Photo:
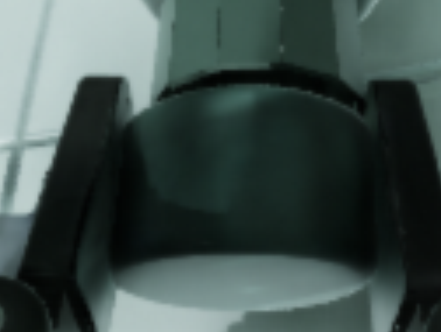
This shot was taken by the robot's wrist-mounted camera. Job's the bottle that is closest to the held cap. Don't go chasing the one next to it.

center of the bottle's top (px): (258, 120)
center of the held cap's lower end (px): (247, 138)
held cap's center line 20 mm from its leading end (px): (244, 264)
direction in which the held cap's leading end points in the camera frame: [0.06, -0.79, 0.62]
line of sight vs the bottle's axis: 62 degrees
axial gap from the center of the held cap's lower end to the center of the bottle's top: 1.9 mm
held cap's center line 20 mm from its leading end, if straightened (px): (245, 264)
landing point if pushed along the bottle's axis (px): (248, 127)
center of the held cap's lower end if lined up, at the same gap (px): (258, 132)
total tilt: 1 degree
